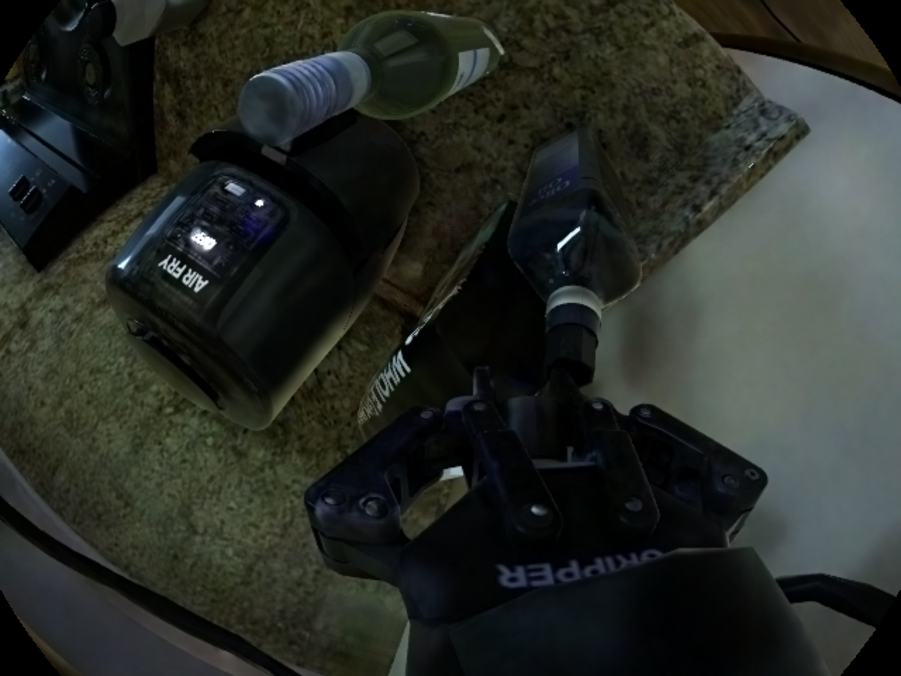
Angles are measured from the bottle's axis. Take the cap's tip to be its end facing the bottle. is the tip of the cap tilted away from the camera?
no
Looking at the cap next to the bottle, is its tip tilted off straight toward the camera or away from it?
Its tip is tilted off toward the camera.
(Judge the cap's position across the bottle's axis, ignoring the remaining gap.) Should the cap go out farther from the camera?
Yes
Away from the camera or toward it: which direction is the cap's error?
Toward the camera.
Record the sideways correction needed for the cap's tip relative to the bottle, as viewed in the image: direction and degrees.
Right, 13°
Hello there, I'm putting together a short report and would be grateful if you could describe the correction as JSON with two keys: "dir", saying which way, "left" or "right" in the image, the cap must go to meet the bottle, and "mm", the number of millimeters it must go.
{"dir": "right", "mm": 17}
